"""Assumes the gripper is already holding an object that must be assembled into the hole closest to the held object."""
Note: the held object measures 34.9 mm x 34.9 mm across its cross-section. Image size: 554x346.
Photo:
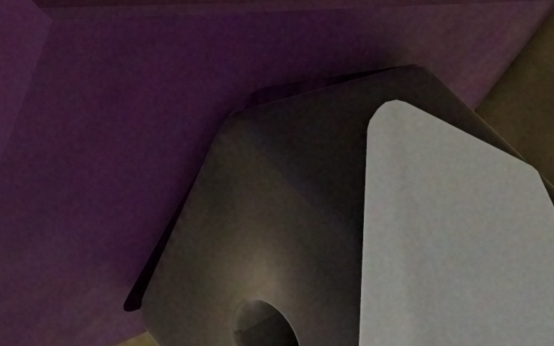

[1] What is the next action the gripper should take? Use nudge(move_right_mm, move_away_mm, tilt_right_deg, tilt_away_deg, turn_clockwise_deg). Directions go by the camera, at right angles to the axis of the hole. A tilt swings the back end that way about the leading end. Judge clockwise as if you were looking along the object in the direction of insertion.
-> nudge(0.0, 4.4, 0, 1, 6)
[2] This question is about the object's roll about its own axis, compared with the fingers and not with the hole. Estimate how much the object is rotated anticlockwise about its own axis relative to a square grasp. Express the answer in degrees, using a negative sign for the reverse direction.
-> 5
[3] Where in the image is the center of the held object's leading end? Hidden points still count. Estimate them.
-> (274, 180)
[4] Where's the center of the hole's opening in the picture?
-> (278, 184)
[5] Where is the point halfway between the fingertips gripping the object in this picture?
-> (358, 266)
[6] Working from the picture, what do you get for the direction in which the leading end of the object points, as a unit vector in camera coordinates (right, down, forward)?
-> [-0.66, -0.69, 0.30]
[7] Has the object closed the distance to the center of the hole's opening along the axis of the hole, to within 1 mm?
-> Yes
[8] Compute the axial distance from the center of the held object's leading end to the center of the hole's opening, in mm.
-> 1.0 mm
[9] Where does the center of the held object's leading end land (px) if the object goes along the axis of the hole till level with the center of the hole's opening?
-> (269, 175)
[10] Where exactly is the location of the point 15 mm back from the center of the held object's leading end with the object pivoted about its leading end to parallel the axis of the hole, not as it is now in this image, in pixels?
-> (355, 268)
